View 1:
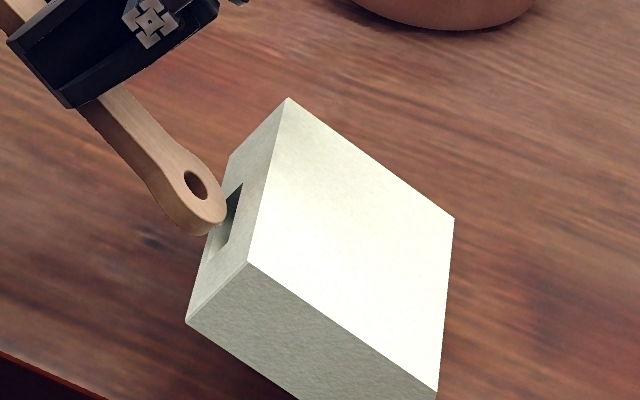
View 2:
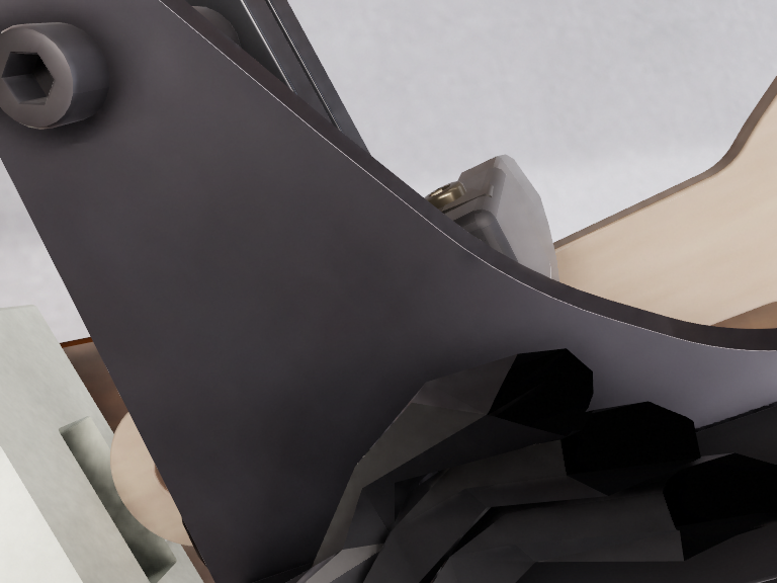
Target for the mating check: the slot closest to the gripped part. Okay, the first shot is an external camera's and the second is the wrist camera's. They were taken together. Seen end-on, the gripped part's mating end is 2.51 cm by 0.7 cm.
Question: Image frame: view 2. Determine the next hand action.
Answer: Tilt the gripped part's back end 7° up in the image and 9° away from the camera, pivoting on its leading end. Twist it 5° clockwise, as seen from its back end. Move the gripped part 1.7 mm towards the camera. Then push it straight in.
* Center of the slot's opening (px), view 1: (225, 222)
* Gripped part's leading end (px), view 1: (217, 223)
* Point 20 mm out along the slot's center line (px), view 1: (167, 181)
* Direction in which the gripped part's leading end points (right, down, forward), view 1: [0.65, 0.71, 0.27]
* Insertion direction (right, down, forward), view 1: [0.78, 0.56, 0.29]
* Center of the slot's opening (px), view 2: (119, 497)
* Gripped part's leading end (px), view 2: (131, 488)
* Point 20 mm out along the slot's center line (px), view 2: (223, 434)
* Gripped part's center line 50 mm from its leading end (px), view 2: (404, 374)
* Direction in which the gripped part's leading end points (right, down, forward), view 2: [-0.88, 0.40, 0.27]
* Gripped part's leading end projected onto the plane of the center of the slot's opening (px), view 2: (123, 493)
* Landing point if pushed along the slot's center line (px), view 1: (221, 226)
